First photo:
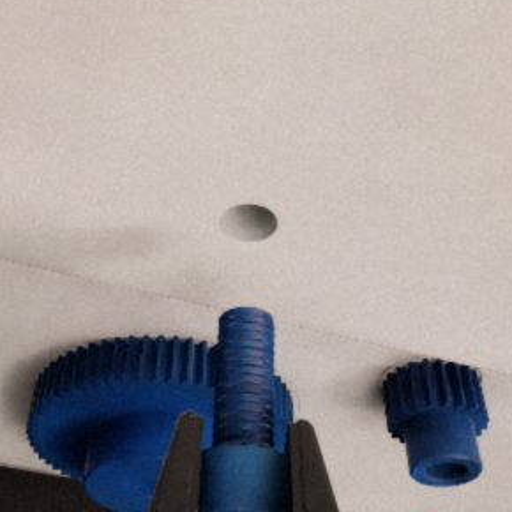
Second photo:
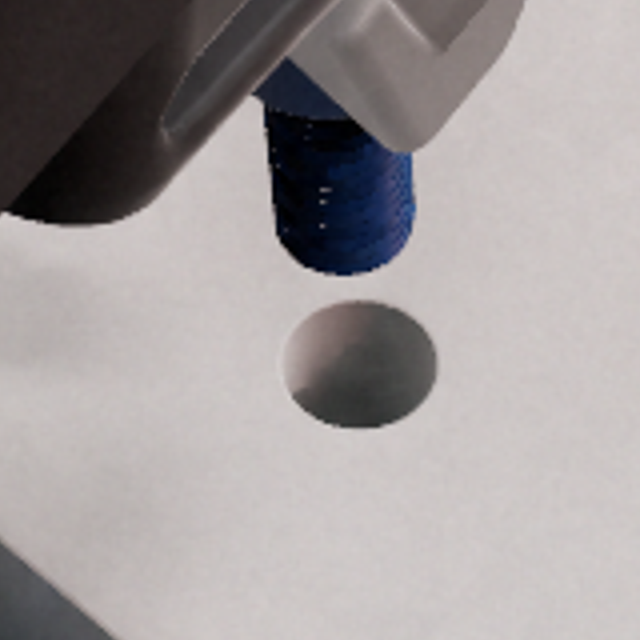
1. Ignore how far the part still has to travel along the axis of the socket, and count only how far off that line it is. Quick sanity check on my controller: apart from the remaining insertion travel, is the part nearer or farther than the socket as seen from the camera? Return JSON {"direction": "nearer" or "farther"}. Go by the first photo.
{"direction": "farther"}

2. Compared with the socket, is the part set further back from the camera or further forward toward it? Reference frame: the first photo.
Further back

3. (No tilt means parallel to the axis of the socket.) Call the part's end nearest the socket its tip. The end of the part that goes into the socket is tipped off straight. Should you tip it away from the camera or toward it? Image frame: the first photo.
away

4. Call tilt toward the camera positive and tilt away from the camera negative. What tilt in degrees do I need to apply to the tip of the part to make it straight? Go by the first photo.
-4°
